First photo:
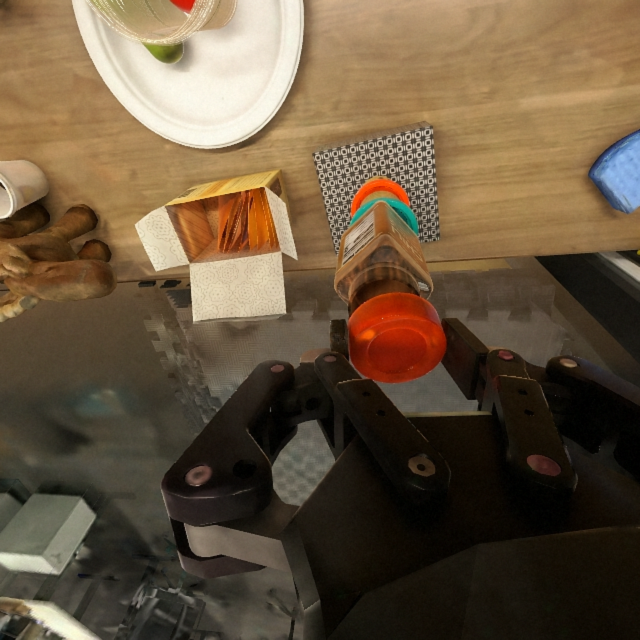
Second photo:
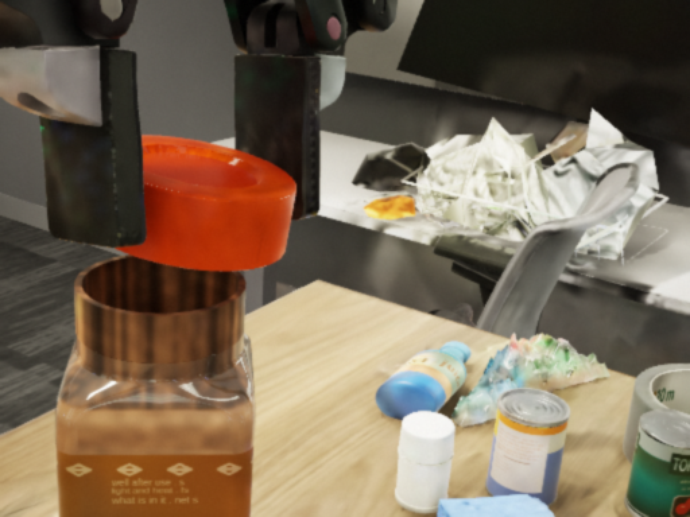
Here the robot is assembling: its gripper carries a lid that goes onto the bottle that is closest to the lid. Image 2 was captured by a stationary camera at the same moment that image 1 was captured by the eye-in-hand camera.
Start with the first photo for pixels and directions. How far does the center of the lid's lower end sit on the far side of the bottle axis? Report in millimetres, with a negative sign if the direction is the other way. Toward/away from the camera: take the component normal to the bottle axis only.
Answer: 4

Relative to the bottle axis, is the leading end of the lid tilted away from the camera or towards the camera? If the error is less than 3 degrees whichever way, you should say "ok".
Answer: Towards

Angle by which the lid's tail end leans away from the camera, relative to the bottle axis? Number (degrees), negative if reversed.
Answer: 7

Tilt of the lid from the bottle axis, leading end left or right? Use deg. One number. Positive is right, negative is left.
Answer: -5

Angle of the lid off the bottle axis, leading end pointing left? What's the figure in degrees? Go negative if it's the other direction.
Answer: 5

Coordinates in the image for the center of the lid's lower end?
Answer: (392, 329)

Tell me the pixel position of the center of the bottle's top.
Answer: (384, 309)

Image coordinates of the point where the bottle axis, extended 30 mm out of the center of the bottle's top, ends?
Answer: (387, 345)

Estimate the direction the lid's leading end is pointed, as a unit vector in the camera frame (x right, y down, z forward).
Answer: [0.00, -0.64, 0.77]

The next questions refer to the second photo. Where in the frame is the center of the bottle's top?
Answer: (160, 282)

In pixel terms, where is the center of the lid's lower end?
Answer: (184, 230)

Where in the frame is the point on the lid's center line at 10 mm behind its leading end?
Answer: (192, 187)

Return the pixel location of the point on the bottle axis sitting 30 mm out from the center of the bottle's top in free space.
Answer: (160, 151)

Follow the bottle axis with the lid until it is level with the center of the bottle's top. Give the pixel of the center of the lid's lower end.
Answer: (184, 282)

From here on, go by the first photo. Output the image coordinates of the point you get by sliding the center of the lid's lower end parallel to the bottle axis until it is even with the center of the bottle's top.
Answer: (390, 316)
